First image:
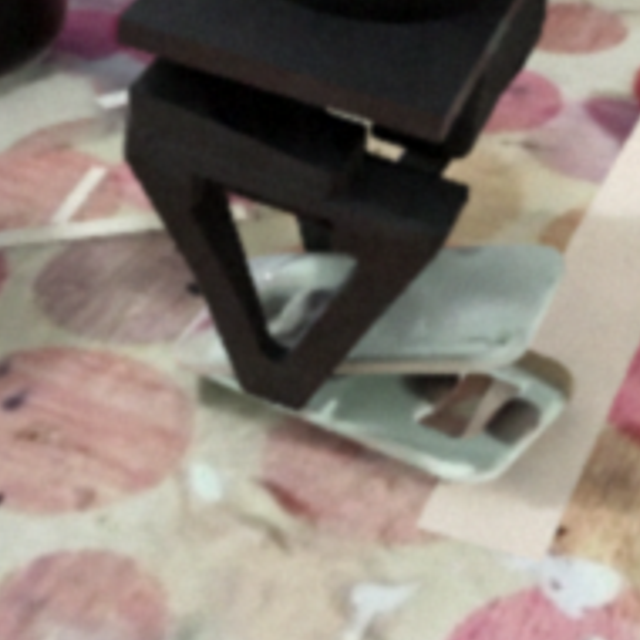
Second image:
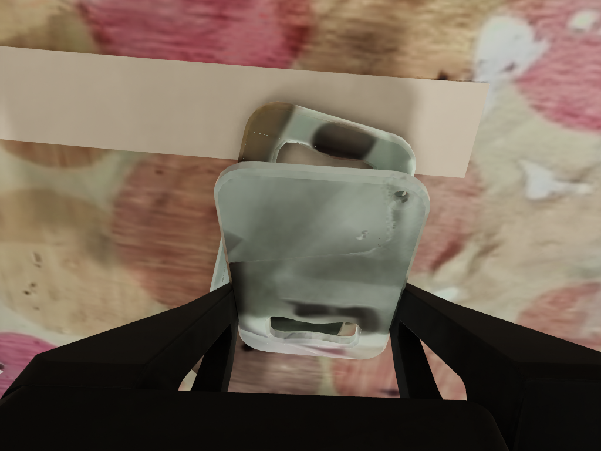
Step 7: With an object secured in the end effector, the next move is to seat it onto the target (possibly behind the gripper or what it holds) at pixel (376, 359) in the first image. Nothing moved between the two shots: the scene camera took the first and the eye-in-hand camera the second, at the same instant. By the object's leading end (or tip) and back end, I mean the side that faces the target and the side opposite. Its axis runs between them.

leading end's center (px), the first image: (369,317)
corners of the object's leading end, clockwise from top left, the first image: (245,269), (576,257), (518,375), (163,377)
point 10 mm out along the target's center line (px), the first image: (377,323)
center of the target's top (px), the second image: (300,244)
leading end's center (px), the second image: (316,276)
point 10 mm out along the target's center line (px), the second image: (298,264)
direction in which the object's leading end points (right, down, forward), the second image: [0.09, -0.74, 0.67]
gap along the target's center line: 15.0 mm
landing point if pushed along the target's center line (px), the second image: (318,246)
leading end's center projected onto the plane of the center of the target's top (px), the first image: (368,372)
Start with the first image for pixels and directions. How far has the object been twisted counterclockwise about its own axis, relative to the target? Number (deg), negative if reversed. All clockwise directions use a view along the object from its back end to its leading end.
13
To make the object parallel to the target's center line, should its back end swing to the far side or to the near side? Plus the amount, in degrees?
near side, 6°
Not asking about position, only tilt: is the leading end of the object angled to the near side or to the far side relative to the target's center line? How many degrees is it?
near side, 6°
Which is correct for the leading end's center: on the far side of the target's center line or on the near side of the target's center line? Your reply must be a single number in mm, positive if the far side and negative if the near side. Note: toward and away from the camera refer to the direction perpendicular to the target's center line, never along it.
-5.3
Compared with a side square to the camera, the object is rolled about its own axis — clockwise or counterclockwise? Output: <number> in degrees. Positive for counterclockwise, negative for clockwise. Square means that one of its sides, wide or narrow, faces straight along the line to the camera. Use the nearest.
-27
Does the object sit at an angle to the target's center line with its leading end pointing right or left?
right
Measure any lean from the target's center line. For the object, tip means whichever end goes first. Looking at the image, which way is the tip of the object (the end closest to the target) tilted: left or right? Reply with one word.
right
